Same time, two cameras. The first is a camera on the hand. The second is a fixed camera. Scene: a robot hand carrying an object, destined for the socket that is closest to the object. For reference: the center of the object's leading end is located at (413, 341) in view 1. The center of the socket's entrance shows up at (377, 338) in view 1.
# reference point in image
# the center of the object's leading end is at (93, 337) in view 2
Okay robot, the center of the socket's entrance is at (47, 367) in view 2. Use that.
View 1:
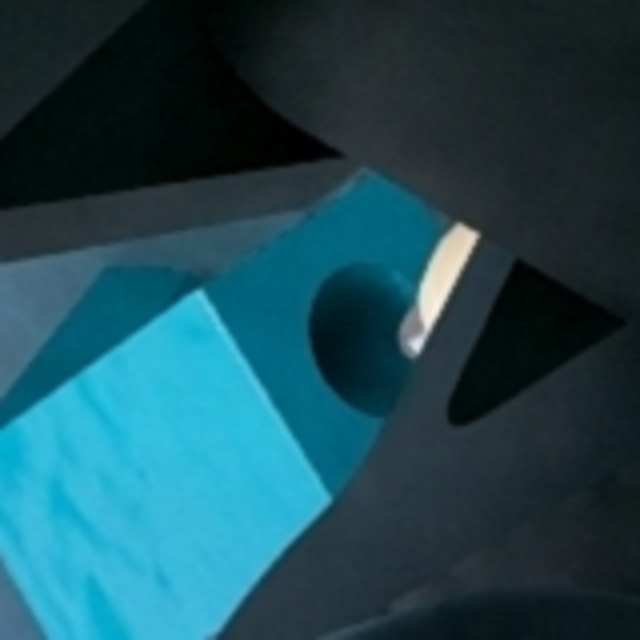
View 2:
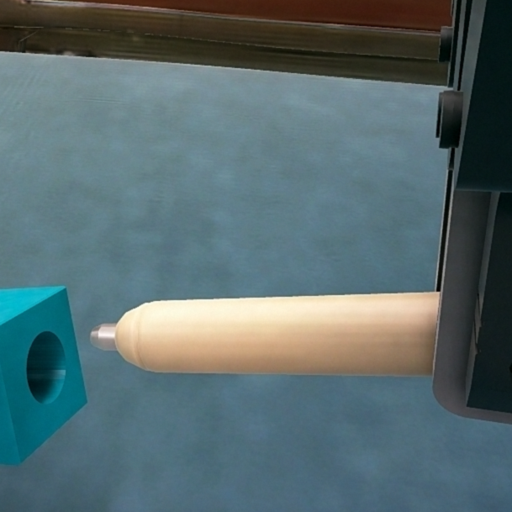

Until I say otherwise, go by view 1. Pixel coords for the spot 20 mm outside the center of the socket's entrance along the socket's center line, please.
(504, 261)
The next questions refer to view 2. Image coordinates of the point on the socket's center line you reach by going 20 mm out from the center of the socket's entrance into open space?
(137, 367)
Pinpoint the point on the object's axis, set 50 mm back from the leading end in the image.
(369, 334)
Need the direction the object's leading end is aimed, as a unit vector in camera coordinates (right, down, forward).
[-0.90, 0.06, 0.44]
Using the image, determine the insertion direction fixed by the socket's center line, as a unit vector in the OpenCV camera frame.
[-0.90, 0.07, 0.43]
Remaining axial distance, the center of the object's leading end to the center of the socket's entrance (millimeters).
12.4 mm
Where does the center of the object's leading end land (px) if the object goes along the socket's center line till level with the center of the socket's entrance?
(37, 338)
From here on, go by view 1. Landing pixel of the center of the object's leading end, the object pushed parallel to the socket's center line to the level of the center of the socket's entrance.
(335, 387)
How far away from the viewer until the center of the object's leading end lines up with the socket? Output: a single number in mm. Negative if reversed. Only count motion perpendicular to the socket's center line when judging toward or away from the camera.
6.4
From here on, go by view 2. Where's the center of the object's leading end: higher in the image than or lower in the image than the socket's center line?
Higher
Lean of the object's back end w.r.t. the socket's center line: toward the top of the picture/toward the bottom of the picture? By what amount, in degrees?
Down, 0.5 degrees
